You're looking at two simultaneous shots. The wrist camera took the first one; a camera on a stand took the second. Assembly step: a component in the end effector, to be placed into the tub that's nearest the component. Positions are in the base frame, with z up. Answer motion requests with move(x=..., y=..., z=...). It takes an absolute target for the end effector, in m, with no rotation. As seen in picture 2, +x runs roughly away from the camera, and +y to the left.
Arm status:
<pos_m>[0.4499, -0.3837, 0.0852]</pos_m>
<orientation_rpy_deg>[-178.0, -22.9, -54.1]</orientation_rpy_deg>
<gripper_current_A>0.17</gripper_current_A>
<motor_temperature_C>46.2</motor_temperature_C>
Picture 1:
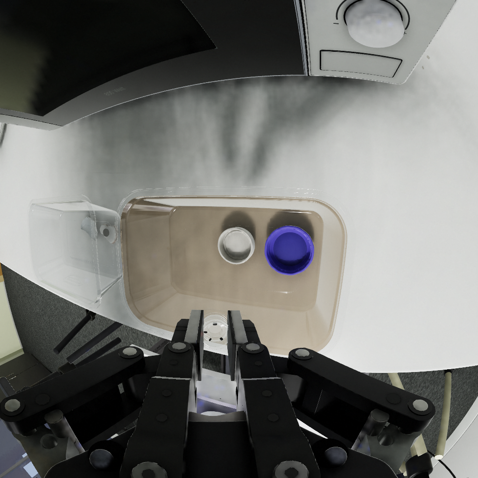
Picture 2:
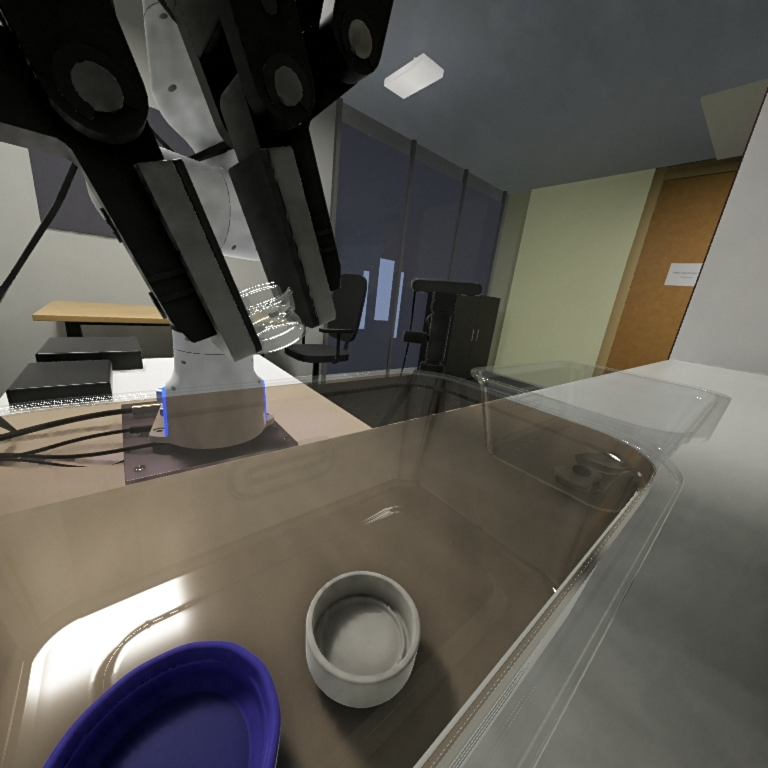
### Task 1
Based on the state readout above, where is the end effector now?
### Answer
[0.4499, -0.3837, 0.0852]
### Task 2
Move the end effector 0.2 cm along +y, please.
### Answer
move(x=0.4499, y=-0.3817, z=0.0852)
